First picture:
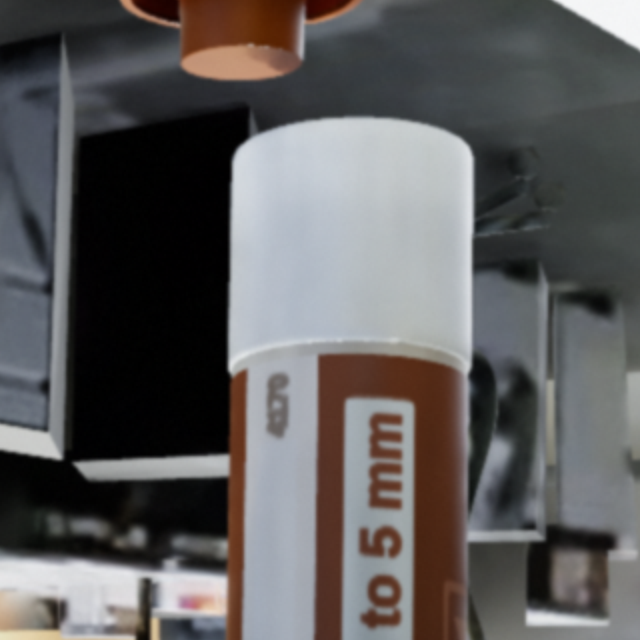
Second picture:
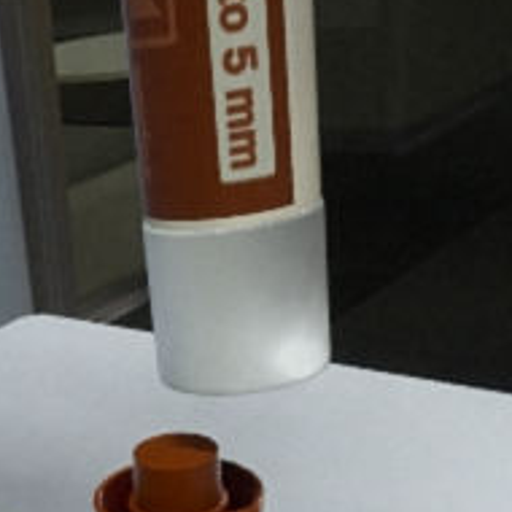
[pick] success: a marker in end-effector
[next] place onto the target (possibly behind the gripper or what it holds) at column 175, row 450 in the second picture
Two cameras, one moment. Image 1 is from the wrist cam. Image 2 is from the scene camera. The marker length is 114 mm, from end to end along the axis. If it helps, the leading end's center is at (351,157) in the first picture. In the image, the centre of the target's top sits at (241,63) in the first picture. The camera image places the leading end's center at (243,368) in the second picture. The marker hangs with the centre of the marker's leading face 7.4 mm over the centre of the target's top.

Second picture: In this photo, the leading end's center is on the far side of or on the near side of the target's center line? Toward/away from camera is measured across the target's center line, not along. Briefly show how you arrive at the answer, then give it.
The second picture: leading end at (243,368), target at (175,450)
The first picture: leading end at (351,157), target at (241,63)
Let g be the gap along the axis, d the offset away from the second picture's camera, and s the offset to the right in the second picture
s ≈ 7.4 mm
In the second picture it looks 8.1 mm out along the axis: 0.9 g + 0.44 d - 0.01 s = 8.1
In the first picture it looks 7.0 mm out along the axis: 0.96 g - 0.25 d + 0.11 s = 7.0
Solving: g = 7.4 mm, d = 3.5 mm
Answer: far side
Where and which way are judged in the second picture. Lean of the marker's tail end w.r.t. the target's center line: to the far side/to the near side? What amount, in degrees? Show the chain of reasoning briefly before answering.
Leading end at (243,368)
30 mm back along its center line: (220,65)
If it were straight, that would be at (237,67)
The difference has a component of 4.6 px to the far side
At about 1.82 px/mm, that's 4.6 / 1.82 = 2.5 mm
Its tail end leans asin(2.5 / 30) = 5° that way, so its leading end points to the near side
Answer: far side, 5 degrees
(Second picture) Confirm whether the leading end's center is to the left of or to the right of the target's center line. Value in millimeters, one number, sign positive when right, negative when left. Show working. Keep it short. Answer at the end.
Leading end at (243,368), target at (175,450)
Gap along the axis ≈ 7.4 mm
Pushed straight on, it lands at (244,432)
Its miss has a component of 69.9 px right
Scale that way ≈ 9.38 px/mm
Offset = 69.9 / 9.38 = 7.5 mm
Answer: 7.5
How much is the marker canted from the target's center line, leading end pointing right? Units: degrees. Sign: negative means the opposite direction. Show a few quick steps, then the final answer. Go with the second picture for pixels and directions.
Leading end at (243,368)
30 mm back along its center line: (220,65)
If it were straight, that would be at (237,67)
The difference has a component of 15.7 px left
At about 10.87 px/mm, that's 15.7 / 10.87 = 1.4 mm
Its tail end leans asin(1.4 / 30) = 3° that way, so its leading end points right
Answer: 3
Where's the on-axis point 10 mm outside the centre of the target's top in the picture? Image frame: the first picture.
(240,194)
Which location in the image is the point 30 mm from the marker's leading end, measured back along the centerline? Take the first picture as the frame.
(346,550)
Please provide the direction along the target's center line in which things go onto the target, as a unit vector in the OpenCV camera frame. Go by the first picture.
[0.01, -1.00, 0.04]
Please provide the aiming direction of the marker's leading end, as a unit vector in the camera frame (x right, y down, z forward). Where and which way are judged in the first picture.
[0.03, -0.99, 0.14]
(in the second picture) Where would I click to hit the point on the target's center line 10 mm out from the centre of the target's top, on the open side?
(170,363)
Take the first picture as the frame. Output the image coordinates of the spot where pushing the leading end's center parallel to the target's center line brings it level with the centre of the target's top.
(352,60)
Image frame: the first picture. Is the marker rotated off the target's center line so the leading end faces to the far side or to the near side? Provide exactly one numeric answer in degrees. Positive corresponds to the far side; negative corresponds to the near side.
6
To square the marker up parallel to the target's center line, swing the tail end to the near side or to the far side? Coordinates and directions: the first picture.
far side
